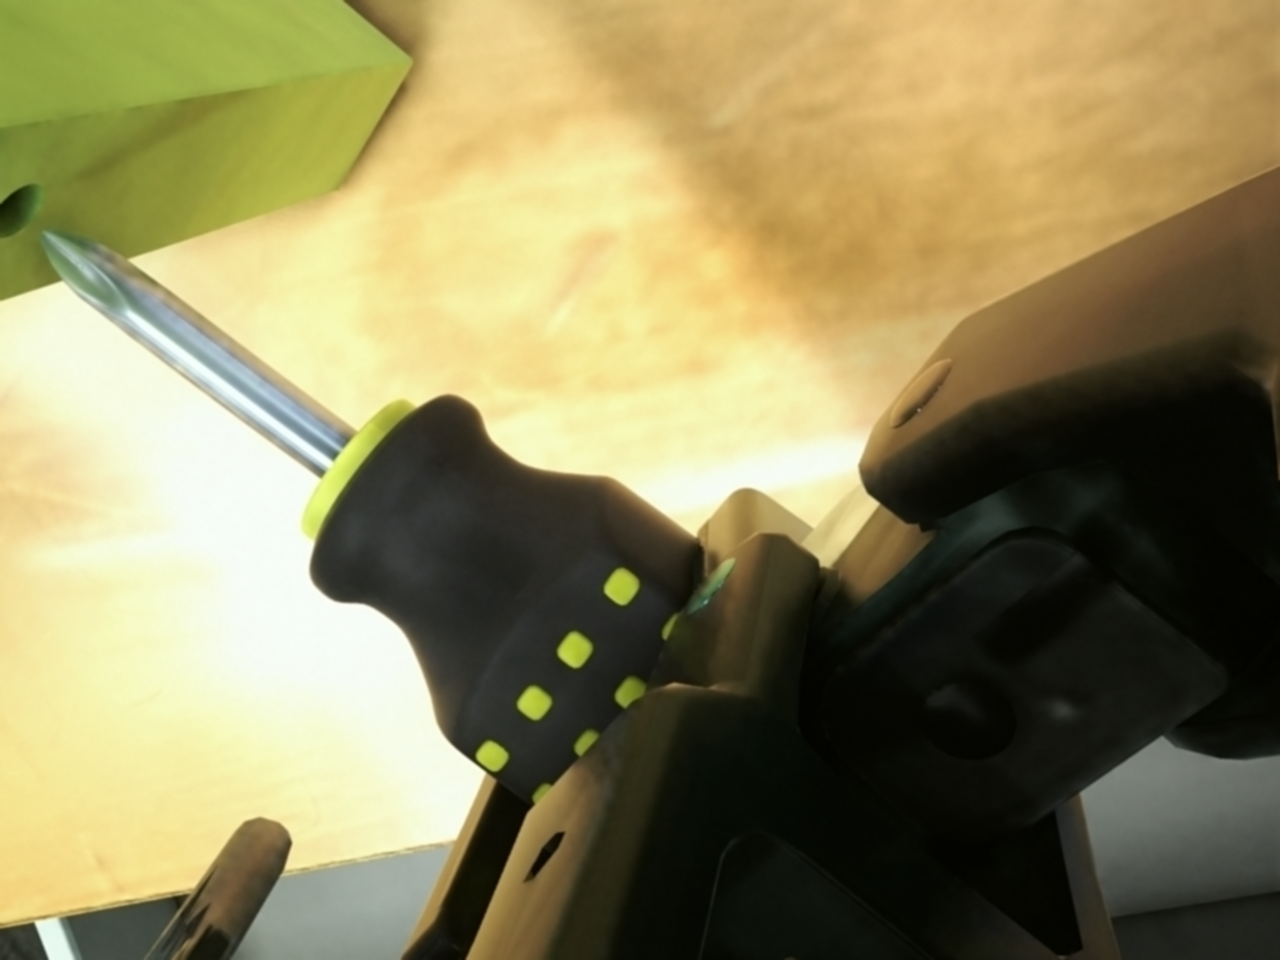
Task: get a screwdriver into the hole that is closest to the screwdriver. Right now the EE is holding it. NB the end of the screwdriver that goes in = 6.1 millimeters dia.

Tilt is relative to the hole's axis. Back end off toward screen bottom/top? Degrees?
Toward screen top, 2.2°
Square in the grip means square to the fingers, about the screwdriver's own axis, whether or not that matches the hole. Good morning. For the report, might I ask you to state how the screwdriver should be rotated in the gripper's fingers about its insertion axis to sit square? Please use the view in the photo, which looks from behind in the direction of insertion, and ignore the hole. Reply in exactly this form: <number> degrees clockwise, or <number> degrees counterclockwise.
4.3 degrees clockwise
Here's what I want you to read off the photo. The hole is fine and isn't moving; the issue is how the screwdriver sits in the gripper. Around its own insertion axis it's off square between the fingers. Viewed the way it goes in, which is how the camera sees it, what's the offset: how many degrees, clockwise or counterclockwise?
4.3 degrees counterclockwise
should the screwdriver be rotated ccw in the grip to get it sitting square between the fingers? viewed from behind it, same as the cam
no
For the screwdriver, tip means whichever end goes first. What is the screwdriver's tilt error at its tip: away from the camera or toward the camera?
The tip is off by 3.3° away from the camera.
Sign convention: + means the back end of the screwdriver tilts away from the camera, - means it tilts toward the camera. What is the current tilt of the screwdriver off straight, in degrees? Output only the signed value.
-3.3
